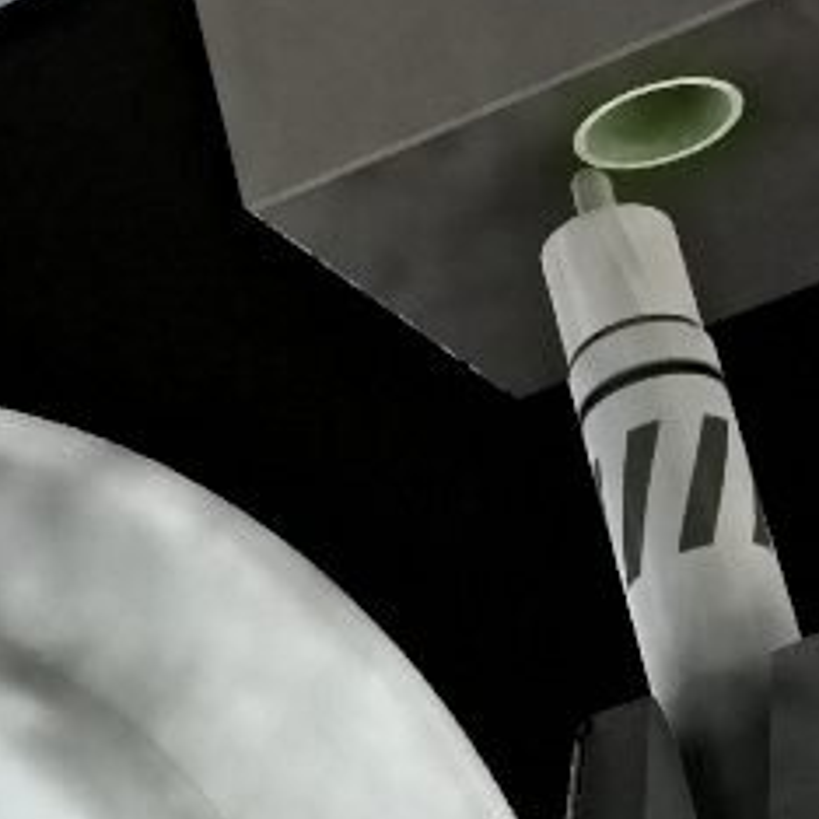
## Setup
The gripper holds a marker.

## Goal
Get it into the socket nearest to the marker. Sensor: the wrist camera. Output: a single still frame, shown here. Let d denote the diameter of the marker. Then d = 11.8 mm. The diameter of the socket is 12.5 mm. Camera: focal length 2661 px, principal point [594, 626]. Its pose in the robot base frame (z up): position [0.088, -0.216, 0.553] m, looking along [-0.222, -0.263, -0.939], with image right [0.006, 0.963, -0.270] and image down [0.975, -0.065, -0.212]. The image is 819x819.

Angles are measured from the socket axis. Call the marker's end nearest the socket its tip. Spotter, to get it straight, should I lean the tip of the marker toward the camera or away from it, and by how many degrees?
Toward the camera, 8°
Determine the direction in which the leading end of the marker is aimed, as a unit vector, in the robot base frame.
[-0.95, -0.27, -0.14]
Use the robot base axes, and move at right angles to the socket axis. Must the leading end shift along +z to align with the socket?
no
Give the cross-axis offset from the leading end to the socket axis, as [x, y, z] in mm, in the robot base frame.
[-1.7, 6.4, -1.0]
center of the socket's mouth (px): [658, 124]
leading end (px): [586, 170]
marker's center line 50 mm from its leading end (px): [741, 720]
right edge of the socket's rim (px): [732, 102]
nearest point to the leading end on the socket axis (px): [665, 147]
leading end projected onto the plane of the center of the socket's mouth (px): [580, 147]
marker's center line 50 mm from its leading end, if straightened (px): [748, 747]
